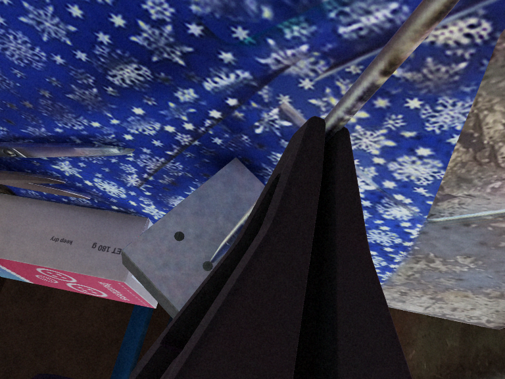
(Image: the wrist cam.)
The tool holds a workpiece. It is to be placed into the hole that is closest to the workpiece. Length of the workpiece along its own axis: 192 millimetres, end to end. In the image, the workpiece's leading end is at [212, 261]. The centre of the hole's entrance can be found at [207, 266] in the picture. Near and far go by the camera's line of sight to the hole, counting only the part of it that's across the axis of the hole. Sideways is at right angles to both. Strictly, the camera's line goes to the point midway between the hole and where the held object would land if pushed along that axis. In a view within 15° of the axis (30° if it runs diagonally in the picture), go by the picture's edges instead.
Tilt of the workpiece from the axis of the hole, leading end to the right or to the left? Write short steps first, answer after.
Leading end at [212, 261]
50 mm back along its center line: [237, 232]
If it were straight, that would be at [231, 230]
The difference has a component of 6.8 px to the right
At about 2.47 px/mm, that's 6.8 / 2.47 = 2.8 mm
Its back end leans asin(2.8 / 50) = 3° that way, so its leading end points to the left
So: left
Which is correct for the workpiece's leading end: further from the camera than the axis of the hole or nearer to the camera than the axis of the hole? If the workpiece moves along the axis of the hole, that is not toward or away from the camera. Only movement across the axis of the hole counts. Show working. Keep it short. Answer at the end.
Leading end at [212, 261], hole at [207, 266]
Gap along the axis ≈ 2.4 mm
Pushed straight in, it lands at [211, 262]
Its miss has a component of 4.7 px further from the camera
Scale that way ≈ 1.93 px/mm
Offset = 4.7 / 1.93 = 2.4 mm
So: further
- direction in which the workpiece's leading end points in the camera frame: [-0.29, 0.38, 0.88]
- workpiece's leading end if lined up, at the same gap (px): [208, 264]
